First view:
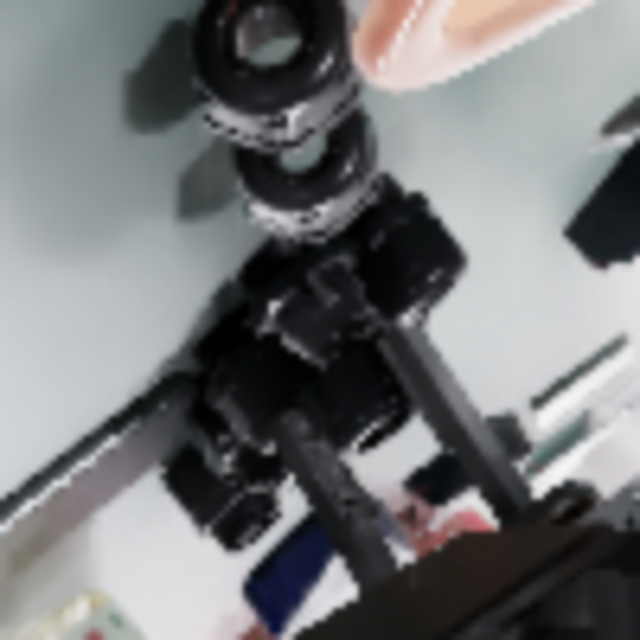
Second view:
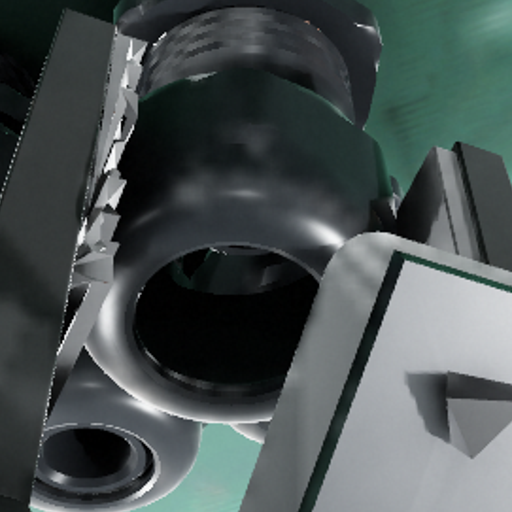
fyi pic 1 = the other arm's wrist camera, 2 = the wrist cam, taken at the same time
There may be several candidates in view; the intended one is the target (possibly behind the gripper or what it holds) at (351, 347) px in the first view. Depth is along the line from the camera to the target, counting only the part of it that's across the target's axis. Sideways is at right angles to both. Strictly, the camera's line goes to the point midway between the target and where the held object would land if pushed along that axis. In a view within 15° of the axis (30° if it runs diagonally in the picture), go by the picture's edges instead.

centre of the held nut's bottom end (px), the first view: x=345, y=368
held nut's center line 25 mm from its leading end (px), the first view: x=382, y=427
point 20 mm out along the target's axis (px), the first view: x=386, y=391
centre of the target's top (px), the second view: x=249, y=205
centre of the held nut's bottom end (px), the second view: x=232, y=195
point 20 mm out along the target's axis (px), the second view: x=255, y=314
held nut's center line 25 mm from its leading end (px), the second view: x=232, y=318
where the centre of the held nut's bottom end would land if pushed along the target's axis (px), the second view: x=231, y=168
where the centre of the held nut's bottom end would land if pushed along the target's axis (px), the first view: x=336, y=357
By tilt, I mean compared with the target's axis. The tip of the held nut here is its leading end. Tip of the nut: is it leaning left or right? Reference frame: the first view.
Right.
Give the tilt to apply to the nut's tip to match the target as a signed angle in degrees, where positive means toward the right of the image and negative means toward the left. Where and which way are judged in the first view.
-6°
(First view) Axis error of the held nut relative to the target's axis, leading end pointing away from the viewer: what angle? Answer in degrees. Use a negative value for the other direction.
6
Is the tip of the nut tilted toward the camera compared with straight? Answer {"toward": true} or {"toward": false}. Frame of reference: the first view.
{"toward": false}
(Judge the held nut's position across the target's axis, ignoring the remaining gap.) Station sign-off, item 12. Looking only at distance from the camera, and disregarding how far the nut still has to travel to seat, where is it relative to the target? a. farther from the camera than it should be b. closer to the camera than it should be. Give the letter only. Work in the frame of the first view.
b
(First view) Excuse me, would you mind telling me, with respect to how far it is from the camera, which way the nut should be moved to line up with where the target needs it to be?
Farther from the camera
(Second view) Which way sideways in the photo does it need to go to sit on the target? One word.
right
